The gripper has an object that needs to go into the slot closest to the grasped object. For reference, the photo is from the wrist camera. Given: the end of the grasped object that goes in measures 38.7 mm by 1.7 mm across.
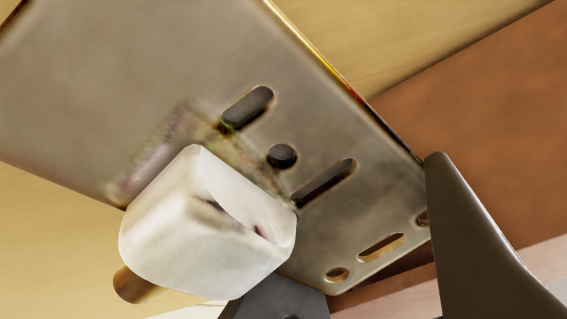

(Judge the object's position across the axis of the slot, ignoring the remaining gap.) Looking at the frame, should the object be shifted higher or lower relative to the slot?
Higher
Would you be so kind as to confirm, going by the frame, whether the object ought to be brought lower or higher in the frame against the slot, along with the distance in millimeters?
Higher, 1.0 mm
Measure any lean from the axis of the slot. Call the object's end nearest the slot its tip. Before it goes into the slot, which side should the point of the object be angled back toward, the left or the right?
It should be angled back toward the left.
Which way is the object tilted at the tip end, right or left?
Right
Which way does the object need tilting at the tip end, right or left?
Left
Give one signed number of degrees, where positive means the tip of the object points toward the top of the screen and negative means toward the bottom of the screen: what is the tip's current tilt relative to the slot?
-6
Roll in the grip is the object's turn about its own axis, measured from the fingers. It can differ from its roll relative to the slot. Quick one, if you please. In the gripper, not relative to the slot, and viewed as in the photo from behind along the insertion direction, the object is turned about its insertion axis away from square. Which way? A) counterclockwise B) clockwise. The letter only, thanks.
A
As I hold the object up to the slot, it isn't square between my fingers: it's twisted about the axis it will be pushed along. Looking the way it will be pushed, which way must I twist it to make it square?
Clockwise
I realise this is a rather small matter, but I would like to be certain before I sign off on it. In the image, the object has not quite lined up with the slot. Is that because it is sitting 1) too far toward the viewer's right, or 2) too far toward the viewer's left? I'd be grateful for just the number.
1
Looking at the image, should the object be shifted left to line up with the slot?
Yes
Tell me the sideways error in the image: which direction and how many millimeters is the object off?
Right, 2.1 mm
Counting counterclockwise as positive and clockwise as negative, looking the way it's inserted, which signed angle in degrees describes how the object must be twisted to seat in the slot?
-8°
